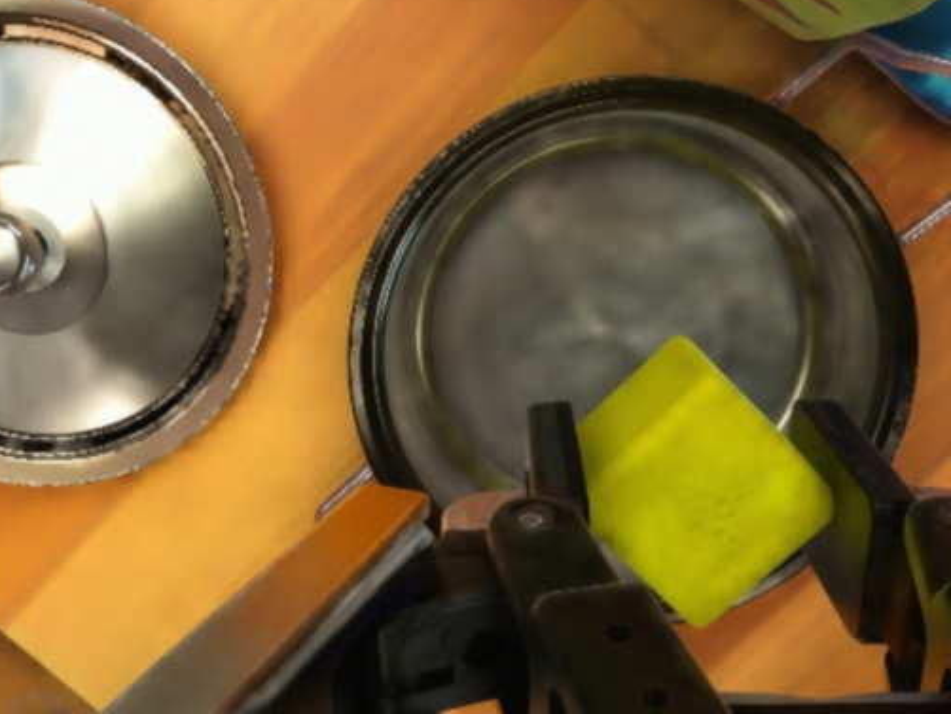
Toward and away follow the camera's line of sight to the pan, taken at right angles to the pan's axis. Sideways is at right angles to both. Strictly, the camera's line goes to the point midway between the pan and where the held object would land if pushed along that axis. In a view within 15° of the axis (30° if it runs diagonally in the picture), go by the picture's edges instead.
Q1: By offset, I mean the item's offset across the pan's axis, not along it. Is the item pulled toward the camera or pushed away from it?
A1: pushed
